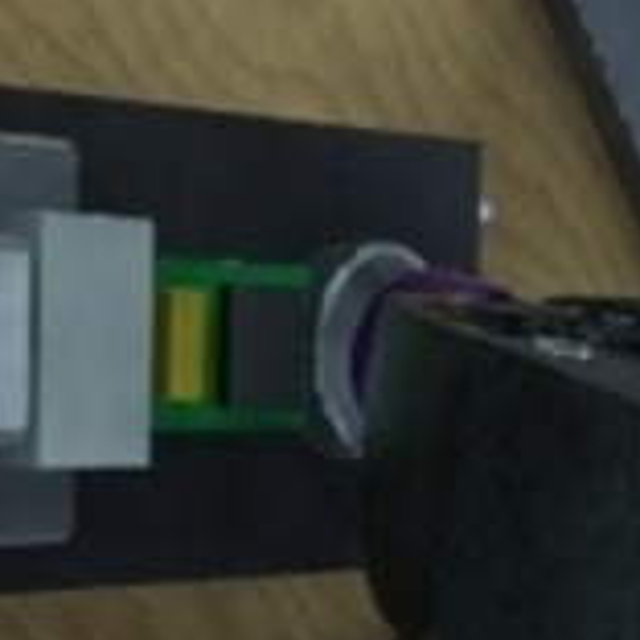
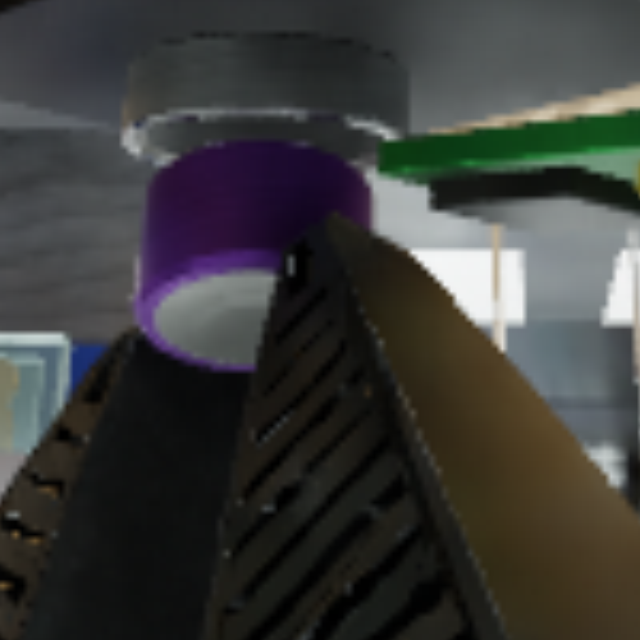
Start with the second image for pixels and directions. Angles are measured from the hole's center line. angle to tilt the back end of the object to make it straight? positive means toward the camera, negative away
-19°

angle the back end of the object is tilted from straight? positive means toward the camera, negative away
+19°

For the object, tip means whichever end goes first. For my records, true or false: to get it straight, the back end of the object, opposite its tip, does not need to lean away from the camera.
False
